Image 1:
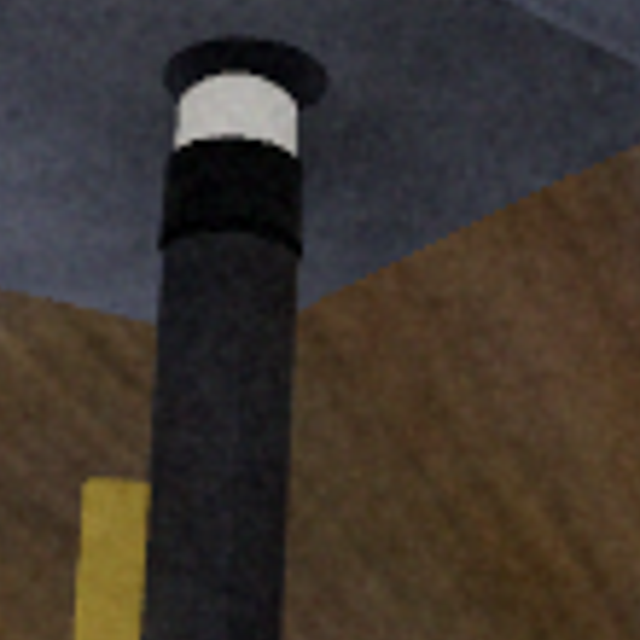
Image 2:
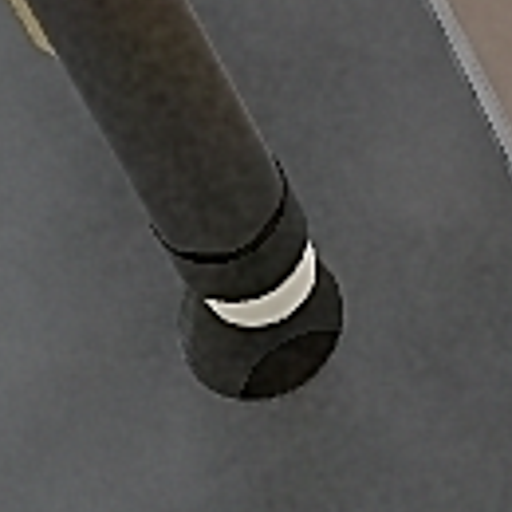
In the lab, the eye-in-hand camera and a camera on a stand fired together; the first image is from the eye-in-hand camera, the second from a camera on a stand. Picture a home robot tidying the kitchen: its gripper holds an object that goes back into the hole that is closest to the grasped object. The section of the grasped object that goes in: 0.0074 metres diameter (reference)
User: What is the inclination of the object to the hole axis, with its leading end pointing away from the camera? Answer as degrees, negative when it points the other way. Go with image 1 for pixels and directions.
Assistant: 3

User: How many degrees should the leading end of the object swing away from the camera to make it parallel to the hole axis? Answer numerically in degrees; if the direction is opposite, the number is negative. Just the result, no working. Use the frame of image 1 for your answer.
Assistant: -3

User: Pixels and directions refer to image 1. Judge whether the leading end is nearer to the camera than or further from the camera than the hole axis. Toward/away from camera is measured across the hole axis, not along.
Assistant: Nearer

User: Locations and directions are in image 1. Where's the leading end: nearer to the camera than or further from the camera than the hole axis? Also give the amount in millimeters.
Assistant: Nearer, 2 mm

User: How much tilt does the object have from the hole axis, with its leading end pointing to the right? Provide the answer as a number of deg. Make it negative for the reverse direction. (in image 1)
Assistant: 0

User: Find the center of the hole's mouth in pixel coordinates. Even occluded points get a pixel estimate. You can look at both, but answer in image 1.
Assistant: [245, 79]

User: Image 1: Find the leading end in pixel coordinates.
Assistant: [238, 97]

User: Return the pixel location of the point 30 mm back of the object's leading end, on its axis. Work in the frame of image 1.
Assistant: [211, 601]

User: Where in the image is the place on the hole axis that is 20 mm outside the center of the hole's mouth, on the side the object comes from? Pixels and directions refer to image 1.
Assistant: [231, 395]

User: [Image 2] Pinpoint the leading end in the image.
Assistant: [261, 278]

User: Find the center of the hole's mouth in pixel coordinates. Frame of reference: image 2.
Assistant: [260, 321]

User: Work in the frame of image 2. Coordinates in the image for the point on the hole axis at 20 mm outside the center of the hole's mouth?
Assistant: [163, 177]

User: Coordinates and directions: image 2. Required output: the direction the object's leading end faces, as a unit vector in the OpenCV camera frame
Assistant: [0.13, 0.42, 0.90]

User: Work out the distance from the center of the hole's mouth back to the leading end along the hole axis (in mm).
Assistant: 2 mm

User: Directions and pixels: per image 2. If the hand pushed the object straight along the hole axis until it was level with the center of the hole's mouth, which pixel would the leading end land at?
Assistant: [271, 293]

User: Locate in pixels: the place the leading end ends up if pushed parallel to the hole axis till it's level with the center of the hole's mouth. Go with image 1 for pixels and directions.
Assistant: [239, 64]

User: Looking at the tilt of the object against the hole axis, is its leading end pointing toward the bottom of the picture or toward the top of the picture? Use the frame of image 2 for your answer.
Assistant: Down
